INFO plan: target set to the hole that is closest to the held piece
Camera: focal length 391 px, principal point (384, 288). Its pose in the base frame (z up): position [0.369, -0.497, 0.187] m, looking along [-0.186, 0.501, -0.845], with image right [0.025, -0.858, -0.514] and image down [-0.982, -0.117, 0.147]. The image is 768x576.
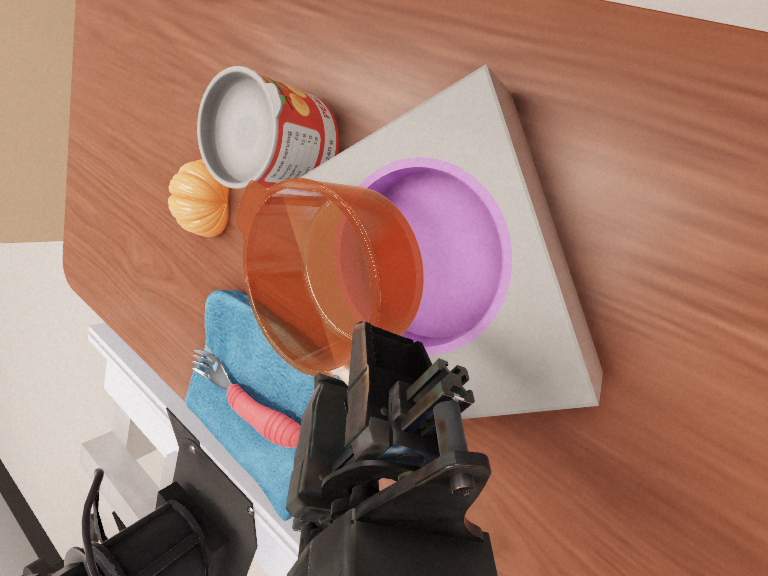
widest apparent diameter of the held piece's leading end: 159 px
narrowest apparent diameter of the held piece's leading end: 118 px
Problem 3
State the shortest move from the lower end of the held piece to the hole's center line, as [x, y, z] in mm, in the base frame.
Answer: [6.5, -27.4, 0.0]
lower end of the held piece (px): (358, 269)
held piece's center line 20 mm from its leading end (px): (329, 275)
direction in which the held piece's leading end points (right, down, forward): [0.62, -0.18, 0.77]
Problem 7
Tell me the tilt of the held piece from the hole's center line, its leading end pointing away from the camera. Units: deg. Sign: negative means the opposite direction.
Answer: -7.6
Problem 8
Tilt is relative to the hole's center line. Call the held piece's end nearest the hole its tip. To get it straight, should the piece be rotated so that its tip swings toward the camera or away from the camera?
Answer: Away from the camera
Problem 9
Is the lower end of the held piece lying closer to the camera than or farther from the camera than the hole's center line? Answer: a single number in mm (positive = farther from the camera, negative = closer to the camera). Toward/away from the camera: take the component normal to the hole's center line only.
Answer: 28
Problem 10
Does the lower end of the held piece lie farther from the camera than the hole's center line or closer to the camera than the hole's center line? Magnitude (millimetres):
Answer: 28 mm farther
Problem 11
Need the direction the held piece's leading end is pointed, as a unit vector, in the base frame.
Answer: [0.05, -0.12, -0.99]
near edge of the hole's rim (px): (500, 243)
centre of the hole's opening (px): (411, 259)
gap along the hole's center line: 6 mm
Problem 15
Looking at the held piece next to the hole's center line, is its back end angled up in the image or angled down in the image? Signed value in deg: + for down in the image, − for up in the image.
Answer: 1.1
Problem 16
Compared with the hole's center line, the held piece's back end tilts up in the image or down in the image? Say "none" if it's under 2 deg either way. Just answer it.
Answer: none
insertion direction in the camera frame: [0.51, -0.15, 0.85]
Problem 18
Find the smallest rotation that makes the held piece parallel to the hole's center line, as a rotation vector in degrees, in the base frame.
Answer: [7, 3, 0]
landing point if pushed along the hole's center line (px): (364, 268)
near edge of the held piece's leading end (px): (423, 257)
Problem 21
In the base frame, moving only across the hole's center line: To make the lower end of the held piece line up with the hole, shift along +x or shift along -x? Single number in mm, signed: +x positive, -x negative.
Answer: 7
